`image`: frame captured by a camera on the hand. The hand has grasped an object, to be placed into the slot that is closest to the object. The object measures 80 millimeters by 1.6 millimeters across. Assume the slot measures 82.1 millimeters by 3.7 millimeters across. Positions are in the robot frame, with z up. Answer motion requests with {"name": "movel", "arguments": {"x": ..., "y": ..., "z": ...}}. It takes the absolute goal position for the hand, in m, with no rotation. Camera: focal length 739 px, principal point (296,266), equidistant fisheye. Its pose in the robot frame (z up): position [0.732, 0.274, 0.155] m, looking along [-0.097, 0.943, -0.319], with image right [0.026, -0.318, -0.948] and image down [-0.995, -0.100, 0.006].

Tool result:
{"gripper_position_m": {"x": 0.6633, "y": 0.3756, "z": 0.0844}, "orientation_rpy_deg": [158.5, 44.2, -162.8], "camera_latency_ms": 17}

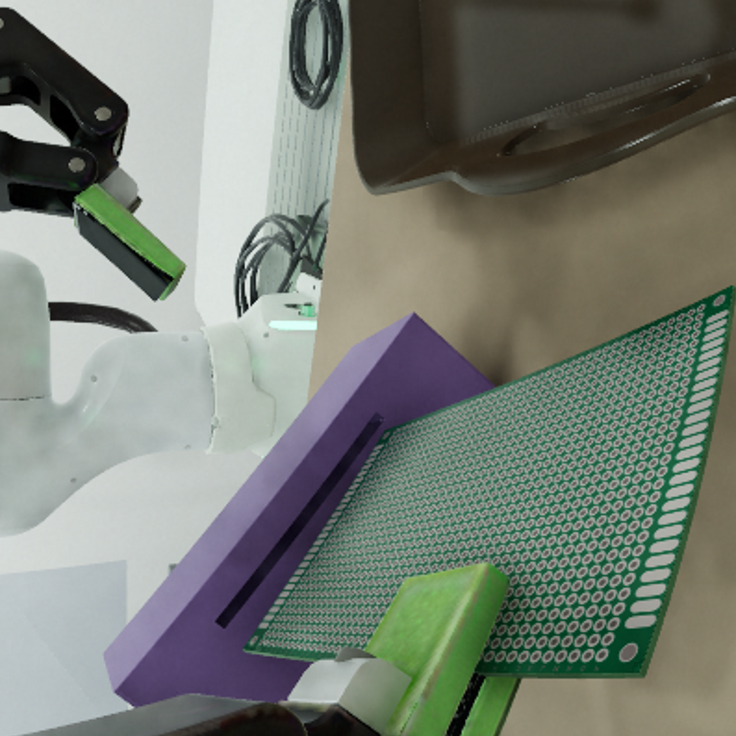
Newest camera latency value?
17 ms
